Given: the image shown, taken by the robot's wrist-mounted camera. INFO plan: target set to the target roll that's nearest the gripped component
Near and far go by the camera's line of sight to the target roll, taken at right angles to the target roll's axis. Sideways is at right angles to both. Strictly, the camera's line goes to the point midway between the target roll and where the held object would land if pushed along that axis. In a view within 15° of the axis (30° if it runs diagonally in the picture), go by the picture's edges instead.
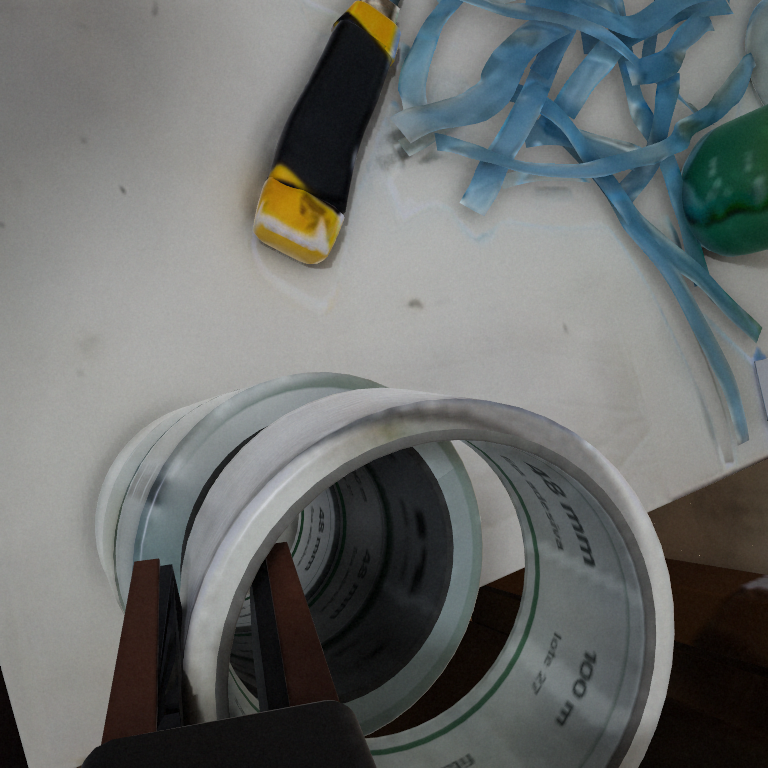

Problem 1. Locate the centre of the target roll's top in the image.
(328, 556)

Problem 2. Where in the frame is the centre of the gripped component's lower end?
(378, 578)

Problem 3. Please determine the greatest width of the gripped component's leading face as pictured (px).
391

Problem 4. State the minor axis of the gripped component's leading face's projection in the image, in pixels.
357

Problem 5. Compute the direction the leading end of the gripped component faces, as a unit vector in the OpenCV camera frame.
[-0.28, -0.04, 0.96]

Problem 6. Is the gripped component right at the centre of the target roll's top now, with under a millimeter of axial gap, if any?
No

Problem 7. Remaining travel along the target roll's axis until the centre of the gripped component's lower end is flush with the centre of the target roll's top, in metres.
0.0361 m

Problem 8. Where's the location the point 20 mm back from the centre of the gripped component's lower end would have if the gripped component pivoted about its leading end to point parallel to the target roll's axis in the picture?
(419, 593)

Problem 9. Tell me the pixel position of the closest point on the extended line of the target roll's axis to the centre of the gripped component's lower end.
(384, 576)

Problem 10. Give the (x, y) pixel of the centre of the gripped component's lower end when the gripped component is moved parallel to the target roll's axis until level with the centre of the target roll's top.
(323, 557)

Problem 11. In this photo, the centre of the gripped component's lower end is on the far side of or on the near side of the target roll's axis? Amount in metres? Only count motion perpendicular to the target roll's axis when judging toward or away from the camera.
0.0013 m to the near side

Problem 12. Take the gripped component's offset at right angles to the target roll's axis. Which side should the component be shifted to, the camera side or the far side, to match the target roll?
The far side, 1.3 mm.

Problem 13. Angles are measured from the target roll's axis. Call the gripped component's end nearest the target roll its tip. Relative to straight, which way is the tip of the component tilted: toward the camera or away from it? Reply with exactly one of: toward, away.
away
